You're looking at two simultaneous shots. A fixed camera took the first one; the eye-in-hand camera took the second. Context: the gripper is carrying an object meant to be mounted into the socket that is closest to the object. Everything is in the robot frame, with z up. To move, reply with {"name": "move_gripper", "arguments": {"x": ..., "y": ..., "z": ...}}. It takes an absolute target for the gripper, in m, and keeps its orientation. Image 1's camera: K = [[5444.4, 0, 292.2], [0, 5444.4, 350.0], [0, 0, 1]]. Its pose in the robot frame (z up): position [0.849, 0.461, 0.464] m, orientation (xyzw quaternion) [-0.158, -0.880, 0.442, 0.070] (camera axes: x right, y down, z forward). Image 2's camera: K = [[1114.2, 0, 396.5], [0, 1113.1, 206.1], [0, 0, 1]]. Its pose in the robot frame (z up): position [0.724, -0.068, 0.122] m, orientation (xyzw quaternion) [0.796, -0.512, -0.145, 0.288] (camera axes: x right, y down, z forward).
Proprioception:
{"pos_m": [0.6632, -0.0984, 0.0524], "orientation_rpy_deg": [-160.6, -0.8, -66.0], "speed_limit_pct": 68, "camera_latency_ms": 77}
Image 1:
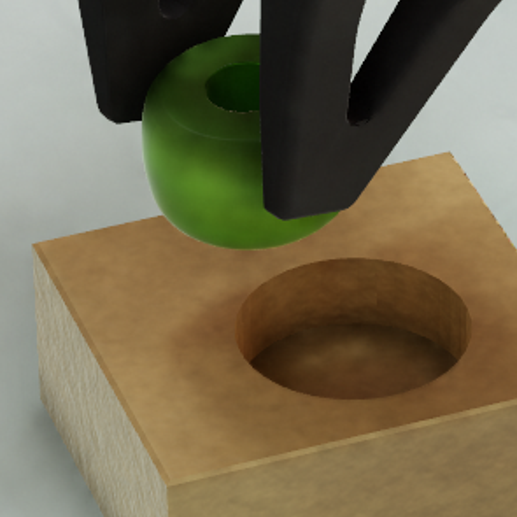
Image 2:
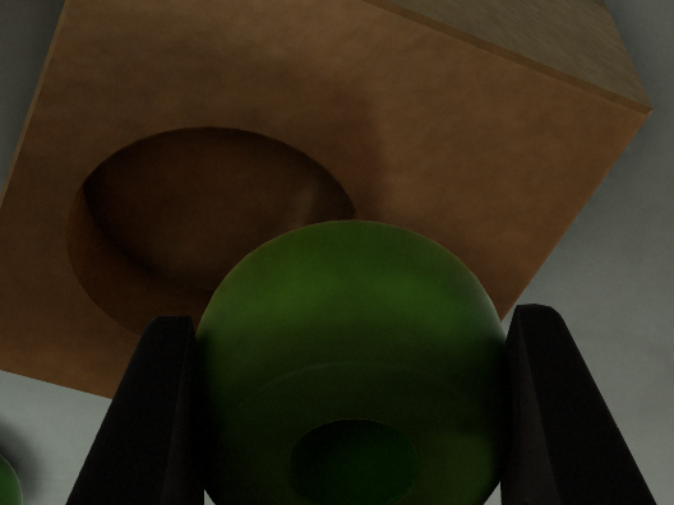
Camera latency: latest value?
77 ms
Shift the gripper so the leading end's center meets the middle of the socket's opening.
{"name": "move_gripper", "arguments": {"x": 0.6534, "y": -0.0875, "z": 0.0354}}
